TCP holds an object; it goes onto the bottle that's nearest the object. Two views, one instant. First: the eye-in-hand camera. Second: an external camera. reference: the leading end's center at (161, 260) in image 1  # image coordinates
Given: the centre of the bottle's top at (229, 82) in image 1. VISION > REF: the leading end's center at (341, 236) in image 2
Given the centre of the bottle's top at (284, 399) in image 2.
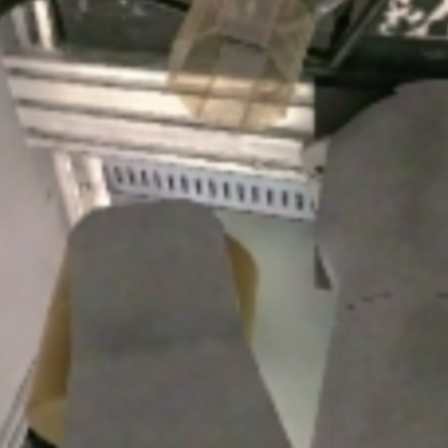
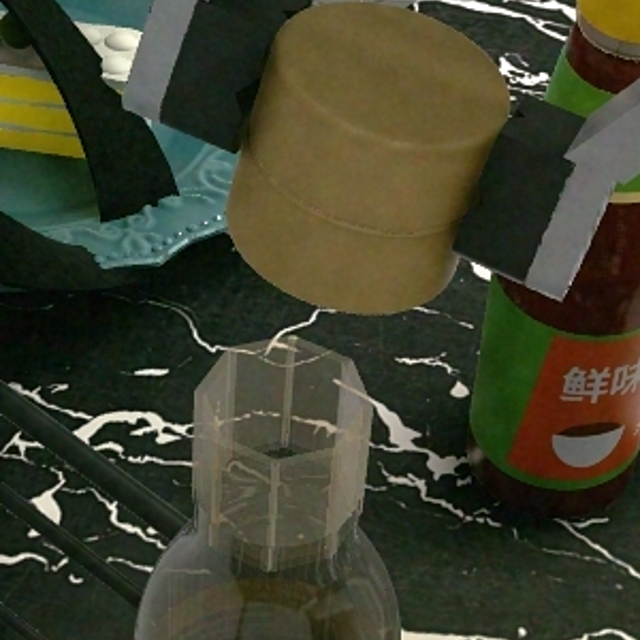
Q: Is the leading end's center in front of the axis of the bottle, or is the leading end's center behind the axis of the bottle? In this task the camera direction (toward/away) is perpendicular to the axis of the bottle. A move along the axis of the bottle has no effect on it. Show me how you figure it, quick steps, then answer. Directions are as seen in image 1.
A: Image 1: leading end at (161, 260), bottle at (229, 82)
Image 2: leading end at (341, 236), bottle at (284, 399)
Let g be the gap along the axis, d the offset away from image 1's camera, and s the offset to the right in image 1
s ≈ -0.3 mm
In image 1 it looks 28.6 mm out along the axis: 0.67 g + 0.74 d = 28.6
In image 2 it looks 20.5 mm out along the axis: 0.66 g - 0.38 d + 0.65 s = 20.5
Solving: g = 35.2 mm, d = 6.7 mm
So: behind
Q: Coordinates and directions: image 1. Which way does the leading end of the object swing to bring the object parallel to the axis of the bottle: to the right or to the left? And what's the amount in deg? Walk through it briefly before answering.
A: Leading end at (161, 260)
10 mm back along its center line: (150, 323)
If it were straight, that would be at (140, 316)
The difference has a component of 11.7 px to the right
At about 7.06 px/mm, that's 11.7 / 7.06 = 1.7 mm
Its rear end leans asin(1.7 / 10) = 10° that way, so its leading end points to the left
So: 10° right
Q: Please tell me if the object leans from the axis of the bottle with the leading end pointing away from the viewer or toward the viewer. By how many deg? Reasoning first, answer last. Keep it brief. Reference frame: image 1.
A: If it were straight, the object would be seen about 56° from end-on
It's seen about 62° from end-on
Its rear end leans 62 - 56 = 6° away from the viewer, so its leading end points toward the viewer
So: 6° toward
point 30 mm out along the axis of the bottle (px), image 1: (182, 209)
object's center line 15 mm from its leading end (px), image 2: (371, 142)
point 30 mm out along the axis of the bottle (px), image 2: (294, 242)
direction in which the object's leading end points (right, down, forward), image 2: [-0.29, 0.75, 0.59]
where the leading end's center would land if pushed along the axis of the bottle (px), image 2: (325, 422)
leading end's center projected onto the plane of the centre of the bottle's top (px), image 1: (218, 107)
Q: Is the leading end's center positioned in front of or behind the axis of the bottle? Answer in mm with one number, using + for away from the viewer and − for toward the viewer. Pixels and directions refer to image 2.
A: -3.5
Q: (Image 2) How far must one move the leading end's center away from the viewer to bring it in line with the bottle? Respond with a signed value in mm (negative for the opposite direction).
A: 3.5
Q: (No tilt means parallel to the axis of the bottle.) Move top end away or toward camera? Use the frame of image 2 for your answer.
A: toward
